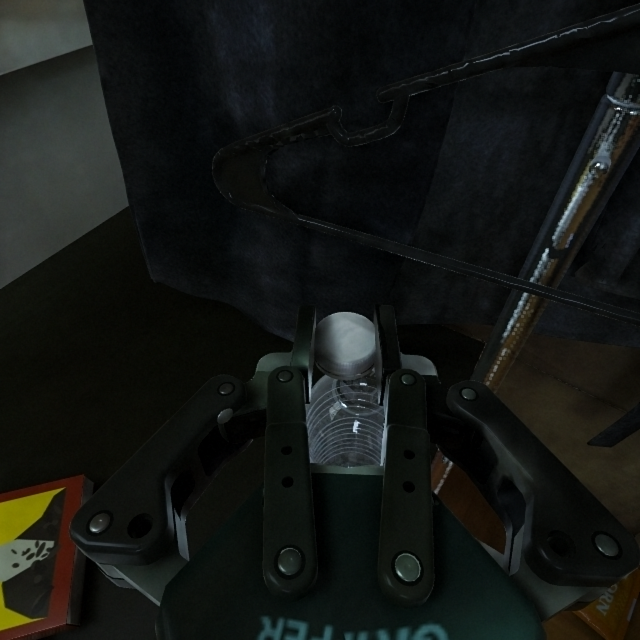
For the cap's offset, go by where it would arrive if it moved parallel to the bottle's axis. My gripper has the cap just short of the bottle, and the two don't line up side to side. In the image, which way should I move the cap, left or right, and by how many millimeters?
Right, 8.4 mm
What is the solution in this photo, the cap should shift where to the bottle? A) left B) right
B
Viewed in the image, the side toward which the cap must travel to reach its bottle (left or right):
Right
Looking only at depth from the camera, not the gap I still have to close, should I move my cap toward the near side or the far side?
Toward the far side.
